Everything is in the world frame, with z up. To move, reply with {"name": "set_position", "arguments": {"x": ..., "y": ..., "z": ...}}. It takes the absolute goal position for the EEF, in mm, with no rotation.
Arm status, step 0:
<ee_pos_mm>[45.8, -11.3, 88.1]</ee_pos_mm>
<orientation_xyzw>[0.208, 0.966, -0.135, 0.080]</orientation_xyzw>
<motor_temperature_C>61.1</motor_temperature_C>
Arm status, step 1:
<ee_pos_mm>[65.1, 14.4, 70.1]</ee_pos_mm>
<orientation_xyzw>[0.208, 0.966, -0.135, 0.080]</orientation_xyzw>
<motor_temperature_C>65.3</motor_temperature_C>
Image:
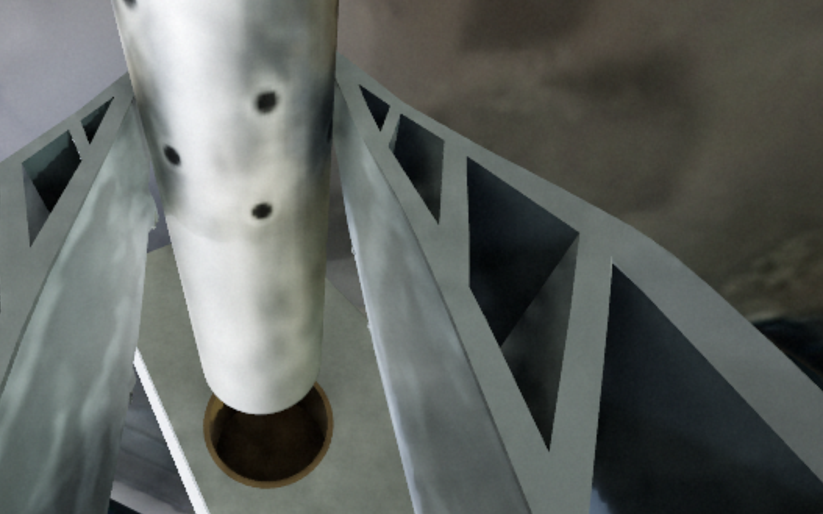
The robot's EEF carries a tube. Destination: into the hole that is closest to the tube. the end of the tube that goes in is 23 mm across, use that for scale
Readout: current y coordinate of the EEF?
14.4 mm

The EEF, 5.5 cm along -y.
{"name": "set_position", "arguments": {"x": 65.1, "y": -40.6, "z": 70.1}}
